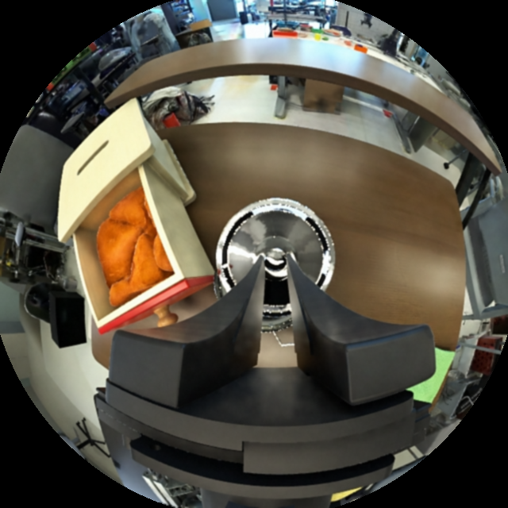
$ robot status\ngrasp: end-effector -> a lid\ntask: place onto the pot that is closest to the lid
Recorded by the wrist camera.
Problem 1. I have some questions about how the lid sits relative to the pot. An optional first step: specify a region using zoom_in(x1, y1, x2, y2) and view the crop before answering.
zoom_in(150, 130, 410, 390)
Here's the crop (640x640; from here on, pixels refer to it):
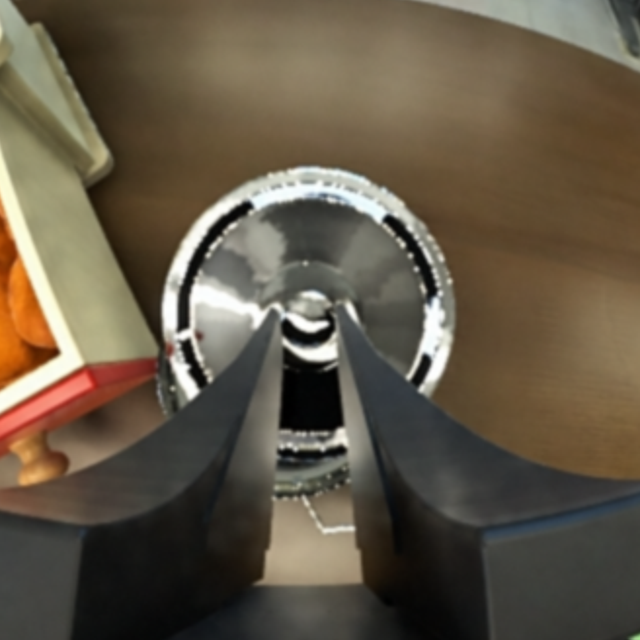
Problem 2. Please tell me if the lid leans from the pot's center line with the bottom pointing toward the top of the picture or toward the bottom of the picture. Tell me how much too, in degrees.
Up, 13°
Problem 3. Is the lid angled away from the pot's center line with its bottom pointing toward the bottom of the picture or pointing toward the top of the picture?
Up
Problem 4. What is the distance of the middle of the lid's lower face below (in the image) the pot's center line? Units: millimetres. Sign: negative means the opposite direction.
-15.9
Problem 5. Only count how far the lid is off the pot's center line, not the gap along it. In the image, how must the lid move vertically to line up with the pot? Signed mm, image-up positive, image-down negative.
-15.9 mm
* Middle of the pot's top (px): (284, 369)
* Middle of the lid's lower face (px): (308, 318)
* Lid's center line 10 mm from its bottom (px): (308, 320)
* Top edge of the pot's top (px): (282, 241)
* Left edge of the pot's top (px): (156, 368)
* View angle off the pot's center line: 3°
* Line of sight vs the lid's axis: 5°
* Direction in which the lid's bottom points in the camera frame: [0.13, -0.05, 0.99]
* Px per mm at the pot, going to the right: 2.6
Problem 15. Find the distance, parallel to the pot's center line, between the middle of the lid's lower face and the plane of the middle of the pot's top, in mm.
Hard to tell from nearly end-on: probably 18 to 36 mm. A side view would settle it.
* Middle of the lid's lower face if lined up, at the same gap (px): (282, 366)
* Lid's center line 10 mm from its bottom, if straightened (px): (309, 313)
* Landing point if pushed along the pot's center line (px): (307, 327)
